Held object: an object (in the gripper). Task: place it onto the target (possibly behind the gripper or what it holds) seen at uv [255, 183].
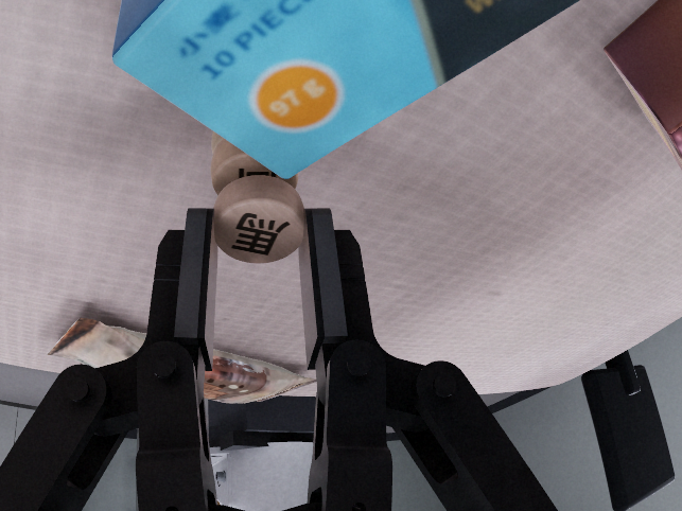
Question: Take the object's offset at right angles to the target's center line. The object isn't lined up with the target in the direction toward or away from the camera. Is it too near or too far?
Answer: Too far

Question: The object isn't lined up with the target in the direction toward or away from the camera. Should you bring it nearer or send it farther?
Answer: Nearer

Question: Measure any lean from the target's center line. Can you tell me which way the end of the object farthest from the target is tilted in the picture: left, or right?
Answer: Left

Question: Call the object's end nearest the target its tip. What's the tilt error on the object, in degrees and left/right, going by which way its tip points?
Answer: 2° right

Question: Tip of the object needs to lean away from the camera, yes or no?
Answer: No

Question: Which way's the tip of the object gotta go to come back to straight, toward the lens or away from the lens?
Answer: Toward
